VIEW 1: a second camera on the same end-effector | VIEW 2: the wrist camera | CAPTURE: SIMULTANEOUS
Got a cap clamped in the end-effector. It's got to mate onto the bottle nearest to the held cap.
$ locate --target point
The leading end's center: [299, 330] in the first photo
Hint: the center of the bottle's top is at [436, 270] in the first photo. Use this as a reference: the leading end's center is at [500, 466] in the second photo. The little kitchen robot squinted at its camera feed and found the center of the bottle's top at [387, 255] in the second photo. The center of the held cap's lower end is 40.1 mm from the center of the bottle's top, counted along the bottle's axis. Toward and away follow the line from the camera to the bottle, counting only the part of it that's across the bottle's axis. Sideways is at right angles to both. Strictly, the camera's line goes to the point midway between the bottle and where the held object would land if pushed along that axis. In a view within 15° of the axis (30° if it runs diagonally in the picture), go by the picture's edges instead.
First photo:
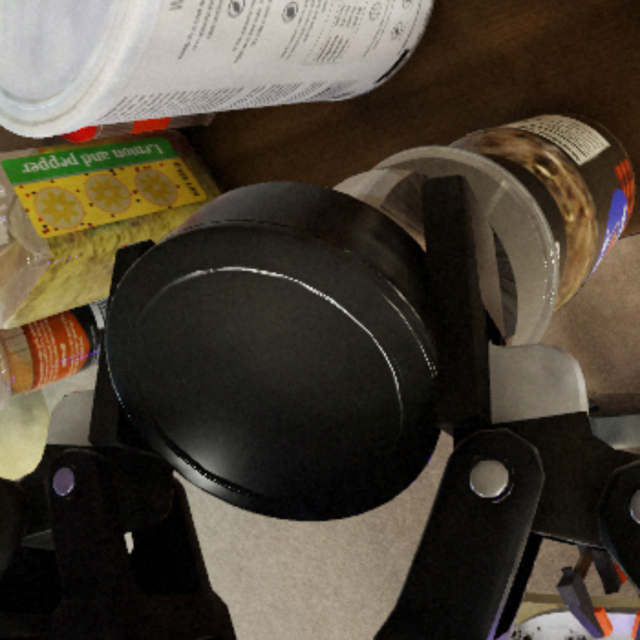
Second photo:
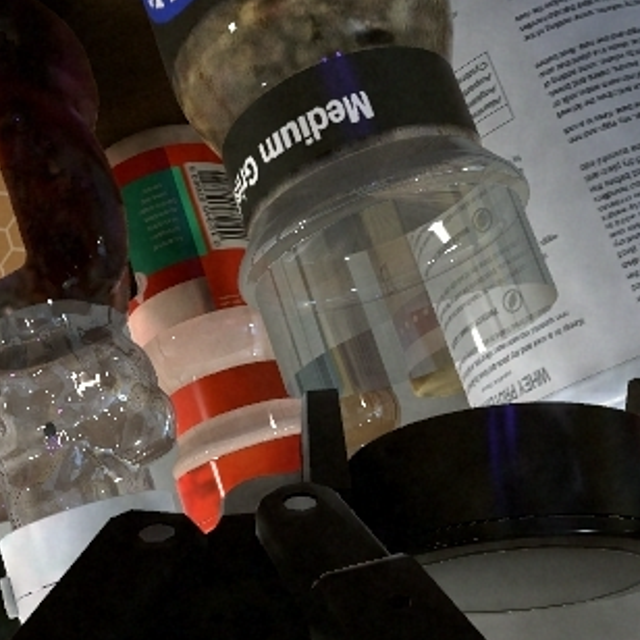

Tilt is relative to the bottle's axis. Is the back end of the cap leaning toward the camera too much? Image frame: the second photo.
Yes

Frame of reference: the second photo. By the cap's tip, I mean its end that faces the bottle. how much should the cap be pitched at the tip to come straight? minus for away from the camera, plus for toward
+16°

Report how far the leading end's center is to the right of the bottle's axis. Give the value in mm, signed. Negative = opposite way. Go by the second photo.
5

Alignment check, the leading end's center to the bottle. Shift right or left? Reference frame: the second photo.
Left

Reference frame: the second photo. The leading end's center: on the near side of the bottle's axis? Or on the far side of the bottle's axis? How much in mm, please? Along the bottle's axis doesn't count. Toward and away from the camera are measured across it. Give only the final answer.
Far side, 2 mm

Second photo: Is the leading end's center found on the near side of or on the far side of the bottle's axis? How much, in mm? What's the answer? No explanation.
Far side, 2 mm

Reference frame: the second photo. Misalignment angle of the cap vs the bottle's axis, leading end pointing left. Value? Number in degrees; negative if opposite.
-13

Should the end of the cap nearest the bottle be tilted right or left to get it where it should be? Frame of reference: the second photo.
left

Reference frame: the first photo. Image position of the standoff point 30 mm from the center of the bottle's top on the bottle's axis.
[361, 316]

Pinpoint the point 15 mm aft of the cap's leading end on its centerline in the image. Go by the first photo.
[269, 380]

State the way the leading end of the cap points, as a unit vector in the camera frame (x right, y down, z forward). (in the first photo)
[0.32, -0.29, 0.90]

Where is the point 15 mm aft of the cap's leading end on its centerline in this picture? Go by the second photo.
[512, 556]

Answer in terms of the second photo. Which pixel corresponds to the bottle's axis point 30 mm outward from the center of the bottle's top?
[447, 418]

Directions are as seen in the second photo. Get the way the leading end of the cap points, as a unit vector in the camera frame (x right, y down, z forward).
[-0.04, -0.90, 0.43]

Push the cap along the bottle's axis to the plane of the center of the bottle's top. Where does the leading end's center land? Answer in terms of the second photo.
[417, 247]

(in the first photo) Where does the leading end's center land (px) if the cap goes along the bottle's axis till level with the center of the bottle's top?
[411, 268]

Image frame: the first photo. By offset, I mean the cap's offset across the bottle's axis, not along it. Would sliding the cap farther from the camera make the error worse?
Yes

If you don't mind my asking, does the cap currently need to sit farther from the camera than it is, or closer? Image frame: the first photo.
closer

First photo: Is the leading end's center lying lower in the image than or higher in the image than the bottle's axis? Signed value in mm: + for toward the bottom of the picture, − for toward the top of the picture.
-3

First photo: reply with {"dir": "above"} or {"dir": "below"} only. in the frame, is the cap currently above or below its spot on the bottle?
{"dir": "above"}
